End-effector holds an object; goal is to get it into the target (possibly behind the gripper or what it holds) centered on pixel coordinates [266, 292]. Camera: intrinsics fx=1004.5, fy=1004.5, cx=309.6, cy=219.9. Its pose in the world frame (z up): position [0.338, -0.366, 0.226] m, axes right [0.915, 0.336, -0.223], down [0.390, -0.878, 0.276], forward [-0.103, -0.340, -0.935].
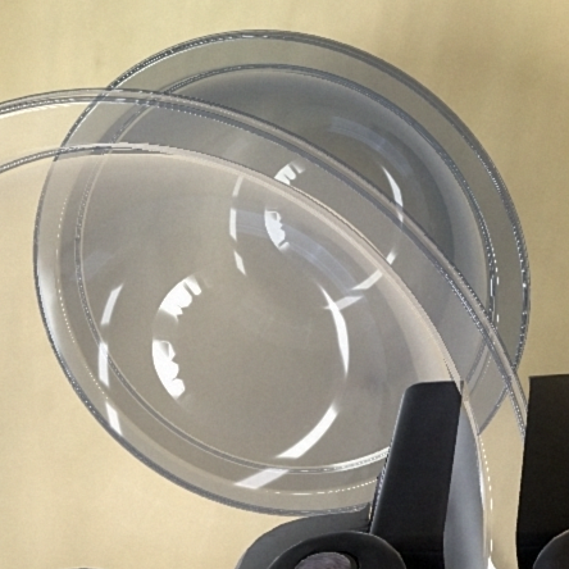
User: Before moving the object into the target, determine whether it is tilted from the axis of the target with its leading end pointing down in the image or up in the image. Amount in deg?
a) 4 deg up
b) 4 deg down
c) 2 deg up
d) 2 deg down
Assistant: b
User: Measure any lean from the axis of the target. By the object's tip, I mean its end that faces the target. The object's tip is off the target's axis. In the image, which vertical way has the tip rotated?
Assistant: Down
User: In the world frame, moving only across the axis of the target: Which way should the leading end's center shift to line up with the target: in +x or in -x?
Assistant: -x
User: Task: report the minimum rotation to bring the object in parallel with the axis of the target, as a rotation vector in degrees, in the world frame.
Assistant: [4, -1, 0]
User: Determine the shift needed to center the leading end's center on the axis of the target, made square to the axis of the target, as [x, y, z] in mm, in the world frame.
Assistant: [-1.7, 2.2, 0.0]
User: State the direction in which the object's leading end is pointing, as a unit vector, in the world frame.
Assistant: [-0.01, -0.08, -1.00]
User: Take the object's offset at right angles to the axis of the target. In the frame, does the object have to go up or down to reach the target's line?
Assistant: It has to go up in the frame.
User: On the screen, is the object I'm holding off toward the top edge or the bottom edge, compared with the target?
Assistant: bottom
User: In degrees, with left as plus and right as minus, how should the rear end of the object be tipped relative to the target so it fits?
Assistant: +2°
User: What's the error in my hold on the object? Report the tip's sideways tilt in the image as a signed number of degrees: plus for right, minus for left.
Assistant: -2°
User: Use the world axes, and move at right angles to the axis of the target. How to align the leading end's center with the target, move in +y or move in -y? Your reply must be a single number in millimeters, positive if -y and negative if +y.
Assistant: -2.2
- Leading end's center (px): [237, 350]
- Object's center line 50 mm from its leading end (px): [133, 488]
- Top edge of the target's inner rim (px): [263, 65]
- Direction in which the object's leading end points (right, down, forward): [0.19, -0.21, 0.96]
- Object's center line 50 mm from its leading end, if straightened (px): [119, 511]
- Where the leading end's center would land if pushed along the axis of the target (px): [270, 305]
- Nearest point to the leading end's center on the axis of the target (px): [232, 335]
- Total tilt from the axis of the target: 4 deg
